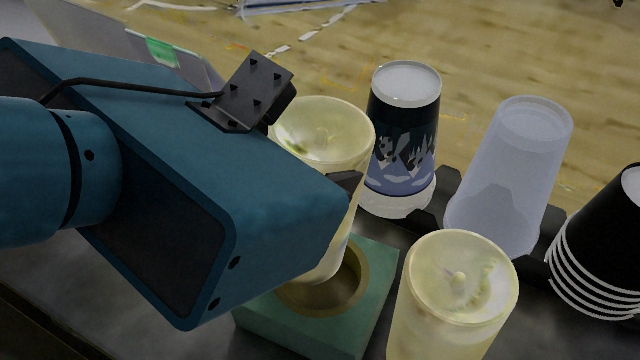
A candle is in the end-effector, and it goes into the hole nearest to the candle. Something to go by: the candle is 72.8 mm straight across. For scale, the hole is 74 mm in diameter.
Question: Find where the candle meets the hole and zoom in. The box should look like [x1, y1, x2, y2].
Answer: [150, 80, 420, 350]
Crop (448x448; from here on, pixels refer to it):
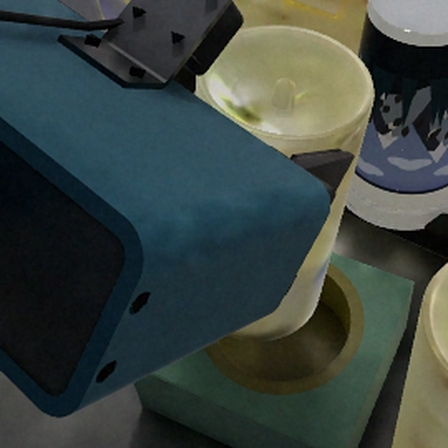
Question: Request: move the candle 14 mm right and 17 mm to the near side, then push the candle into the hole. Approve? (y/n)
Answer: No. Tilt the candle's top 9° left, pivoting on its leading end. Then make that move, and slide it straight in.
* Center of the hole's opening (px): [281, 317]
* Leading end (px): [253, 284]
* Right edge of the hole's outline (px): [350, 311]
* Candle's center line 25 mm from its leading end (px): [257, 256]
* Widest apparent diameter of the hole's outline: 138 px
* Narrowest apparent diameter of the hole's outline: 121 px
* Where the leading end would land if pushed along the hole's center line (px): [253, 292]
